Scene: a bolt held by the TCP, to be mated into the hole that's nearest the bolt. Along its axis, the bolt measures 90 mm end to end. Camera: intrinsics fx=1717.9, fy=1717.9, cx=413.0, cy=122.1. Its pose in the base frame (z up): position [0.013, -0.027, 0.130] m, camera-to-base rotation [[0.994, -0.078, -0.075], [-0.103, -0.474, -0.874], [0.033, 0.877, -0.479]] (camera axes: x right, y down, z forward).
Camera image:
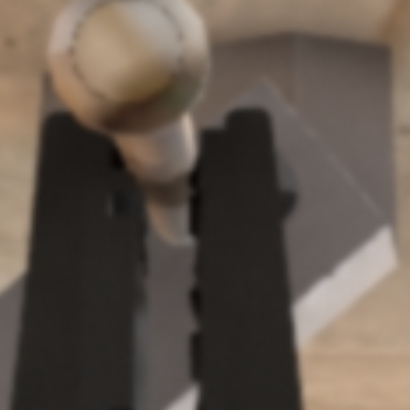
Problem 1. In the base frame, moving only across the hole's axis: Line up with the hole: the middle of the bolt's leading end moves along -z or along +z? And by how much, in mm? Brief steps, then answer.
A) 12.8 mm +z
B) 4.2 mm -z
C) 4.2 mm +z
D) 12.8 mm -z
Move right ≈ 6.7 mm, along [1.00, -0.09, 0.04]
Move down in the image ≈ -4.7 mm, along [-0.06, -0.30, 0.95]
z: 6.7 × 0.04 + -4.7 × 0.95 = -4.2 mm
So: B
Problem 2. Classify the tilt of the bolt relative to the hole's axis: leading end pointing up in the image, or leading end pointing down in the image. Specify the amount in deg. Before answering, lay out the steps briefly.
Leading end at (181, 220)
50 mm back along its center line: (160, 153)
If it were straight, that would be at (90, 137)
The difference has a component of 15.0 px down in the image
At about 12.27 px/mm, that's 15.0 / 12.27 = 1.2 mm
Its back end leans asin(1.2 / 50) = 1° that way, so its leading end points up in the image
So: Up, 1°
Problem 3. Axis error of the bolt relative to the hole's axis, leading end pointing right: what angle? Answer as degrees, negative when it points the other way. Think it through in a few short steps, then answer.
Leading end at (181, 220)
50 mm back along its center line: (160, 153)
If it were straight, that would be at (90, 137)
The difference has a component of 69.8 px right
At about 12.43 px/mm, that's 69.8 / 12.43 = 5.6 mm
Its back end leans asin(5.6 / 50) = 6° that way, so its leading end points left
So: -6
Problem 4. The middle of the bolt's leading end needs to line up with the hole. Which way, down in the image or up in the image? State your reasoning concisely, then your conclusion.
Leading end at (181, 220), hole at (251, 188)
Gap along the axis ≈ 7.6 mm
Pushed straight in, it lands at (191, 229)
Its miss has a component of 41.3 px down in the image
Scale that way ≈ 8.74 px/mm
Offset = 41.3 / 8.74 = 4.7 mm
So: Up
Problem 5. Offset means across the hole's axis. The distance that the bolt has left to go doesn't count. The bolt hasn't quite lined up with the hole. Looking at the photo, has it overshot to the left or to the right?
It has overshot to the left.
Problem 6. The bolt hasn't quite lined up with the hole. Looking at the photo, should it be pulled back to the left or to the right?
It should be pulled back to the right.
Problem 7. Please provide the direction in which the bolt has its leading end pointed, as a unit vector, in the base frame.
[-0.18, -0.93, -0.33]
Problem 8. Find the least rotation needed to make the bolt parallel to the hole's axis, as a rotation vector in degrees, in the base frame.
[-2, -2, 6]
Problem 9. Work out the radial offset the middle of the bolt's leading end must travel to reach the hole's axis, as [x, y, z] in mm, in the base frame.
[7.0, 0.8, -4.2]
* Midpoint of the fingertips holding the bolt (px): (162, 167)
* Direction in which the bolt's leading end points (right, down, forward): [-0.10, 0.16, 0.98]
